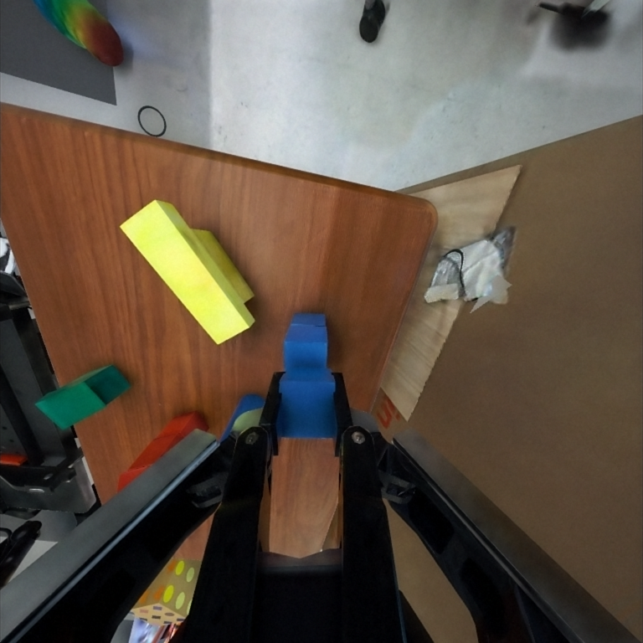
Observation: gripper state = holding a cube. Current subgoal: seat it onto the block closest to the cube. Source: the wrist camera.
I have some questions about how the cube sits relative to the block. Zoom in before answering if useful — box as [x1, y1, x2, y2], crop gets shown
[190, 320, 360, 490]
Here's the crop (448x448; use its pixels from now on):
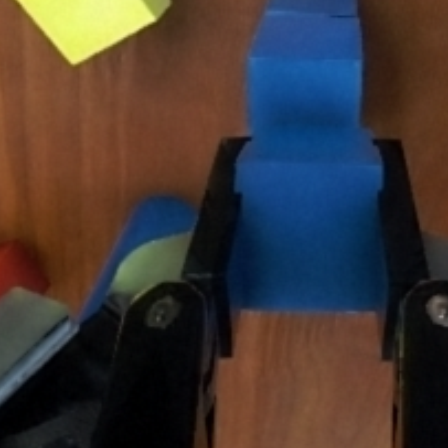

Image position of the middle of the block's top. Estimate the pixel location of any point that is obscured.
(303, 159)

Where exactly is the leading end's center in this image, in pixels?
(312, 185)

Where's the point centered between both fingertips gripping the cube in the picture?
(312, 169)

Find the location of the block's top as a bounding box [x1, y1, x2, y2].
[245, 57, 363, 246]

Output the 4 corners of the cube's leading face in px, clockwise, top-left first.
(256, 125), (372, 127), (368, 245), (252, 243)

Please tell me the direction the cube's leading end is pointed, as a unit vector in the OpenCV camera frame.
[-0.04, 0.00, 1.00]

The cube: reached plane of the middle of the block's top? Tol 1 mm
No

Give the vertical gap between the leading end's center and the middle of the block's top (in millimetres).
10.8

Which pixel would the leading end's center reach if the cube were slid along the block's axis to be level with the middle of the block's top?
(314, 157)

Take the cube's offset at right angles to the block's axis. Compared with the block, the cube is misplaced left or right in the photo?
Right

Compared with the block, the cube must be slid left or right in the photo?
Left

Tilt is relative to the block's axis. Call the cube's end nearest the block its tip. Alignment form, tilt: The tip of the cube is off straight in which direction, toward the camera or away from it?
The tip is off straight by 21° away from the camera.

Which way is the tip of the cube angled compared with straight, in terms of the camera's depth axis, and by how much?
Away from the camera, 21°

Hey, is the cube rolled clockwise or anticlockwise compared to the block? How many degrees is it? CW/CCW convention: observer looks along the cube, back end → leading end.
0°
